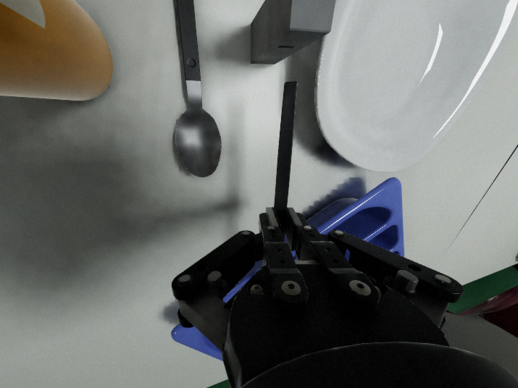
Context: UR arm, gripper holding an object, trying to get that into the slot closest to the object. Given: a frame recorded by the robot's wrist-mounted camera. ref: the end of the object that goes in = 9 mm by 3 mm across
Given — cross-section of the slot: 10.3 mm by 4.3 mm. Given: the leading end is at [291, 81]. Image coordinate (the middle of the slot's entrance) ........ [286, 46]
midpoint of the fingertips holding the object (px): [278, 217]
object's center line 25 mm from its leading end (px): [287, 122]
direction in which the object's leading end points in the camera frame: [0.00, -0.91, -0.41]
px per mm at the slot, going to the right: 1.6
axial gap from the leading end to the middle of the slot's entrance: 1.85 cm
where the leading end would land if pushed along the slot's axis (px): [294, 45]

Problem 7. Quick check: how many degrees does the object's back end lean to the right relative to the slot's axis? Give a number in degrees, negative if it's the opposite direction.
0

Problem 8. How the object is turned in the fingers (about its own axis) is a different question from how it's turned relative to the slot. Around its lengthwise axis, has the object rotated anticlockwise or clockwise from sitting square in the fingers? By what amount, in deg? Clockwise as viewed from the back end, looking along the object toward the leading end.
Can't tell exactly from this view: somewhere between 8° clockwise and 26° anticlockwise. I'd look again from closer, or from another side.

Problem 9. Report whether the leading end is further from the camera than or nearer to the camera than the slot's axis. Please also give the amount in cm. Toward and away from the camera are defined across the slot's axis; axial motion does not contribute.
Can't tell exactly from this view: somewhere between 0.70 cm nearer and 0.30 cm further. A closer look or another angle would help.

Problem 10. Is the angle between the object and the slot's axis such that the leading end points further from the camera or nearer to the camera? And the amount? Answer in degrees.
further, 4°

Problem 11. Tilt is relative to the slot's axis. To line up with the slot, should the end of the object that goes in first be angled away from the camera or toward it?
toward

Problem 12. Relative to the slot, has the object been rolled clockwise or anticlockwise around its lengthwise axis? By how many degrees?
Can't tell exactly from this view: probably between 16° anticlockwise and 50° anticlockwise. I'd look again from closer, or from another side.
